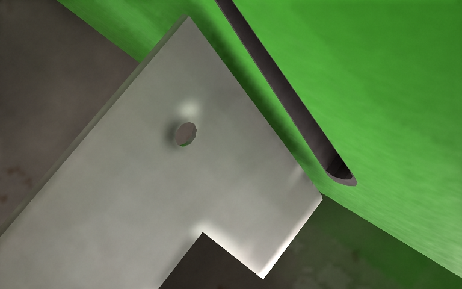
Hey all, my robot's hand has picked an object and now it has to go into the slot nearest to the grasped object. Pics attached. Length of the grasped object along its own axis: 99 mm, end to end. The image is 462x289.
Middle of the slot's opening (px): (291, 95)
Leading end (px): (275, 135)
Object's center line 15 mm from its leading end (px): (211, 216)
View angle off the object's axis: 77.2 deg
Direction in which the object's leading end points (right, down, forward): [0.62, -0.77, 0.16]
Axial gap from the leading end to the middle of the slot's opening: 3.0 mm
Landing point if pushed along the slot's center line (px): (287, 119)
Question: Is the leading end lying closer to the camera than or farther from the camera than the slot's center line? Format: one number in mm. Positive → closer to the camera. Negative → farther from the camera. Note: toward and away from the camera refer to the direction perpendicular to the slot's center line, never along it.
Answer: -11.6
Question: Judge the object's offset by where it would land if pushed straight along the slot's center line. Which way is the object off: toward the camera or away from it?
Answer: Away from the camera, 11.6 mm.
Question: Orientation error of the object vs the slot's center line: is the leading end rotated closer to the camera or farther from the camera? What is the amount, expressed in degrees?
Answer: 1.0 deg farther
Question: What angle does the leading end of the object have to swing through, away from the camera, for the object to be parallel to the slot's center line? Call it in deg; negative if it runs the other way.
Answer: -1.0
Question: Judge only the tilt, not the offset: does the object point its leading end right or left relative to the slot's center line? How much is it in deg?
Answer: 0.5 deg right
